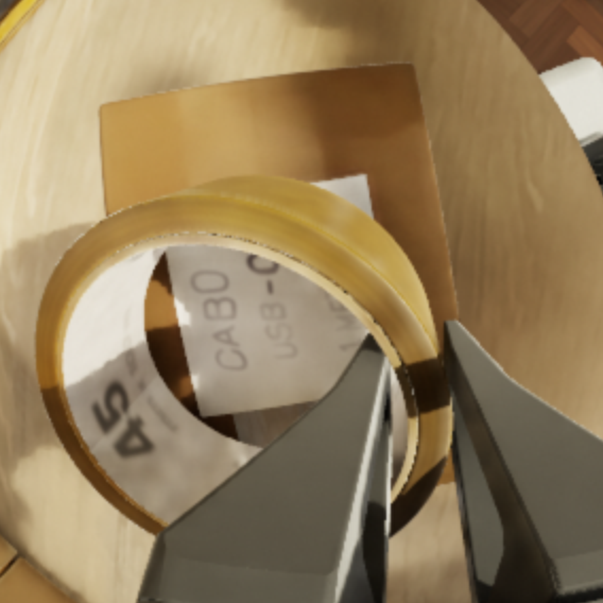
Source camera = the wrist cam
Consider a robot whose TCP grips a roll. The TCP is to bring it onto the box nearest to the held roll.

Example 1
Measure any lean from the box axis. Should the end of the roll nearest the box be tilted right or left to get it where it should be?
left

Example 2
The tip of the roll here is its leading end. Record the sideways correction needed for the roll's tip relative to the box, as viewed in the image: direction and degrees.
Left, 7°

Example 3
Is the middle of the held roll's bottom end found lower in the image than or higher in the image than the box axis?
Lower

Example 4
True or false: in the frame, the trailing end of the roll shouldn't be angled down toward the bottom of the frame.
True

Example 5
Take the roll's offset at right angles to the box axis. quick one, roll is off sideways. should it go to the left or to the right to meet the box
to the right
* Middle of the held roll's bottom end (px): (265, 340)
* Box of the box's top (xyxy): [100, 61, 479, 523]
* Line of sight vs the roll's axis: 27°

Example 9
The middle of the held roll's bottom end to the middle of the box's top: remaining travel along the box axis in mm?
Hard to tell when looking along the axis: about 1 to 18 mm. A side view would help.
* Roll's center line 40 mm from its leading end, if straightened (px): (244, 381)
